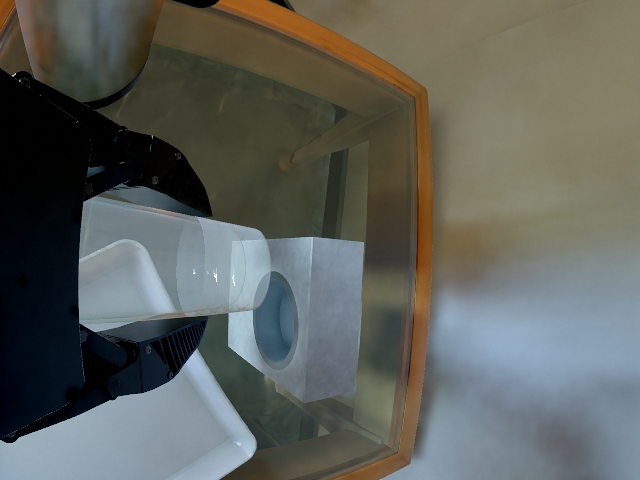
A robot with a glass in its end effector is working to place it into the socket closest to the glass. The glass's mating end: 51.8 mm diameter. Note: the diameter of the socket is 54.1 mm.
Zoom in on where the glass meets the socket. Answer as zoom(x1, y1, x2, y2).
zoom(50, 70, 370, 390)
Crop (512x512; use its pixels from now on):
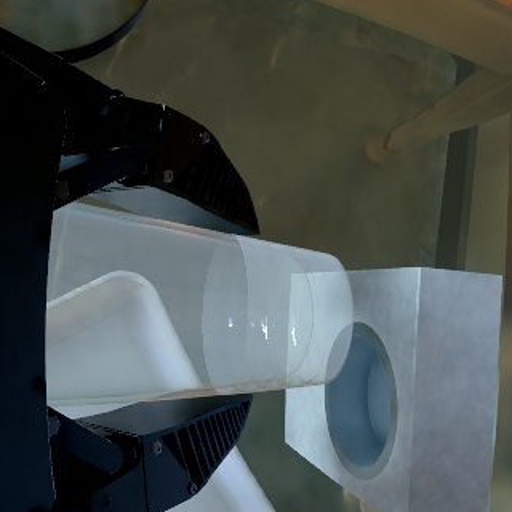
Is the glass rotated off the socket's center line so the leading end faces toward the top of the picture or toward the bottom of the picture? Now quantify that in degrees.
Up, 0.5°
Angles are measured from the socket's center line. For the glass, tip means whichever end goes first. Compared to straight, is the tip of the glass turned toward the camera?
No
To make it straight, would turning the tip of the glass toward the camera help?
Yes
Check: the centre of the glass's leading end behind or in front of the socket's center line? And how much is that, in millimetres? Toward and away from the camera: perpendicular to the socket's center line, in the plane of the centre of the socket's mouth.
In front, 8 mm
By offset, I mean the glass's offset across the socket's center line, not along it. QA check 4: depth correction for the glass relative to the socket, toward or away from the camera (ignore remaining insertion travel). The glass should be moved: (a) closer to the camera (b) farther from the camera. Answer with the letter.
b
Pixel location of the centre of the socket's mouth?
(356, 401)
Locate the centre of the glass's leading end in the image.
(322, 319)
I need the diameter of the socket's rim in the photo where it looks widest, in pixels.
133 px
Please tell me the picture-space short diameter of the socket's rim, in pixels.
61 px
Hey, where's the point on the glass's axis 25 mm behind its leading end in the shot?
(260, 316)
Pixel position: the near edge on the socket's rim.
(390, 406)
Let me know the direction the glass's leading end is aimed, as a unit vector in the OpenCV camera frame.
[0.77, 0.08, 0.63]
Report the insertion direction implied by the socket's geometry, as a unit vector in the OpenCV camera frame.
[0.82, 0.08, 0.57]
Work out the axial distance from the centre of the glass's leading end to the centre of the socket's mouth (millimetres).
18 mm
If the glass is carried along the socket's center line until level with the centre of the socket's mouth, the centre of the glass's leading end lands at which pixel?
(363, 320)
